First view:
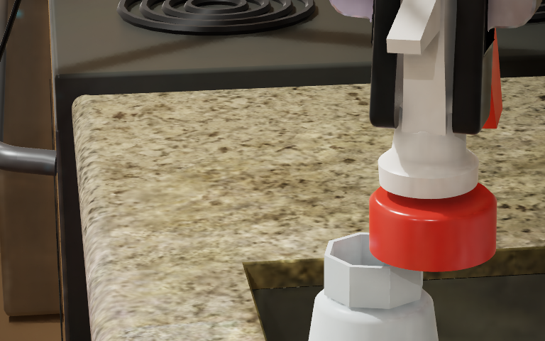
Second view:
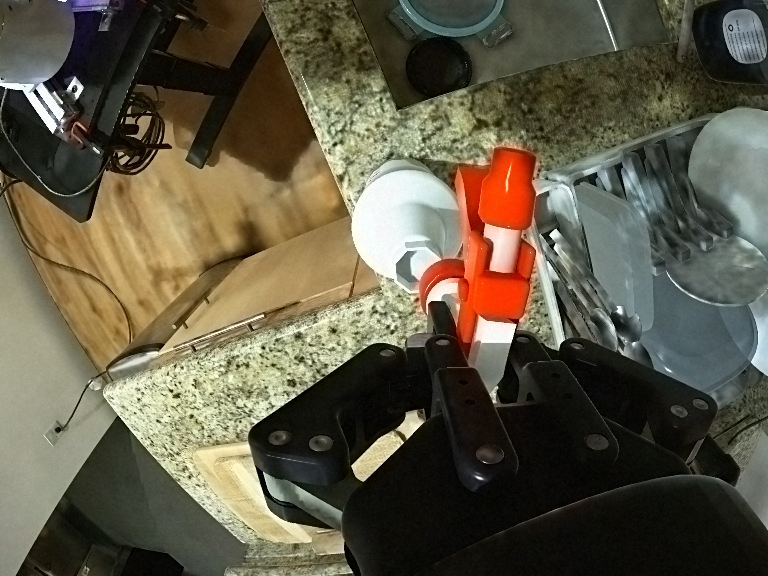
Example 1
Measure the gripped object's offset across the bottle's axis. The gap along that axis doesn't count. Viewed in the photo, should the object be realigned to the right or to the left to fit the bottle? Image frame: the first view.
Left
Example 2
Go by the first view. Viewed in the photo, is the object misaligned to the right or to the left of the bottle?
Right
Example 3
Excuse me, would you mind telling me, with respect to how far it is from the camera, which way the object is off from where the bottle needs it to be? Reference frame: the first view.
Too near the camera
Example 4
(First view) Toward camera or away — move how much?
10.4 mm away from the camera.
